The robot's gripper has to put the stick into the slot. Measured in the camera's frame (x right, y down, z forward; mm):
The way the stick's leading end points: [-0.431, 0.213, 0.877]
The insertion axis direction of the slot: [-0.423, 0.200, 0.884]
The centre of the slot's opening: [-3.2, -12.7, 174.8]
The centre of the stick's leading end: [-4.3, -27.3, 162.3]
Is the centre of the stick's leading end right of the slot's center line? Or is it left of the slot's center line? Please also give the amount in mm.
Left, 7.6 mm
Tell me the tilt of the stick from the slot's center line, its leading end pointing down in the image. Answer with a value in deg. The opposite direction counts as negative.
0.8
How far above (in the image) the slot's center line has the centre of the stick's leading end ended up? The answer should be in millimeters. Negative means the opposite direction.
11.4
